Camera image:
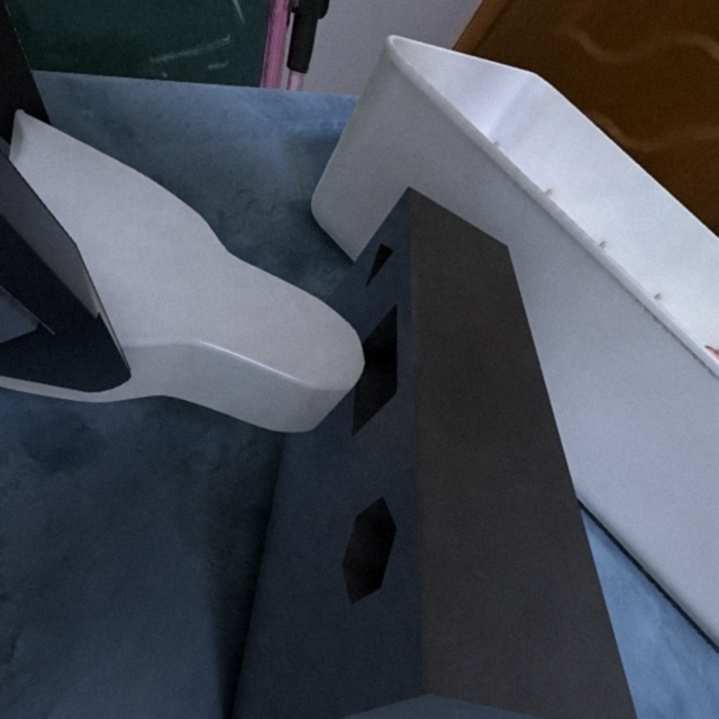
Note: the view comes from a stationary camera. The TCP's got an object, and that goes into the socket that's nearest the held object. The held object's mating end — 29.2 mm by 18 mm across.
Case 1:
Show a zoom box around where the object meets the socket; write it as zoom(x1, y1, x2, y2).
zoom(20, 170, 450, 600)
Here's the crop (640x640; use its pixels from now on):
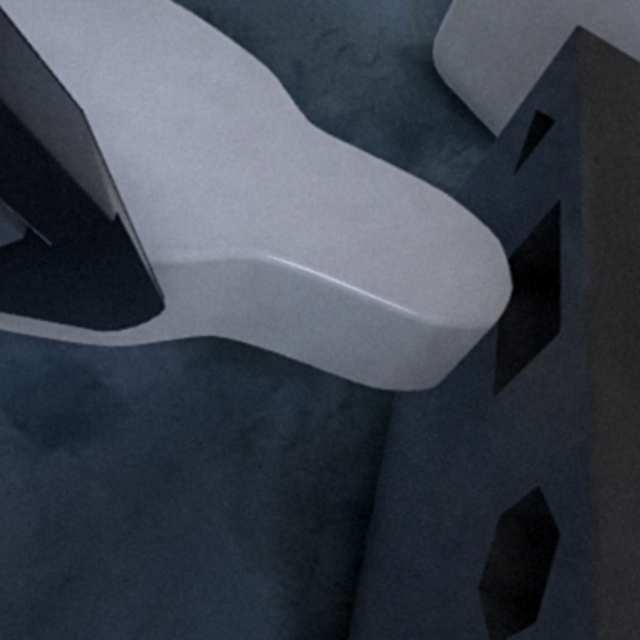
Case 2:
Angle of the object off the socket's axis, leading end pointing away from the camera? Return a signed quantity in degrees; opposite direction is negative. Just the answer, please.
0
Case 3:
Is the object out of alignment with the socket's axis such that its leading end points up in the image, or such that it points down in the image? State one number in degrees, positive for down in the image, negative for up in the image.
1
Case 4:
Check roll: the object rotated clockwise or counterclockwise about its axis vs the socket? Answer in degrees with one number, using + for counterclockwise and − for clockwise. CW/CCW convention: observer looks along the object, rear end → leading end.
1
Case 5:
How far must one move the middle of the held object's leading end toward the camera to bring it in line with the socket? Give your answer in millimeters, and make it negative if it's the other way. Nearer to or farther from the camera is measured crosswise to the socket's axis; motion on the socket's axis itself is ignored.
-2
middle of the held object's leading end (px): (485, 319)
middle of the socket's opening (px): (527, 294)
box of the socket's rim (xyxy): [492, 197, 560, 398]
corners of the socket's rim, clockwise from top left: (560, 197), (560, 332), (492, 398), (503, 265)
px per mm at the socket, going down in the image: 6.0
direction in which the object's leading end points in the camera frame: [0.85, 0.41, 0.34]
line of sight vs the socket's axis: 69°
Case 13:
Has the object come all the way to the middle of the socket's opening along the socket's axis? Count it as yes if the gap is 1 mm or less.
no
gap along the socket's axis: 6 mm
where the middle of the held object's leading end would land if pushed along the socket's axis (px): (516, 332)
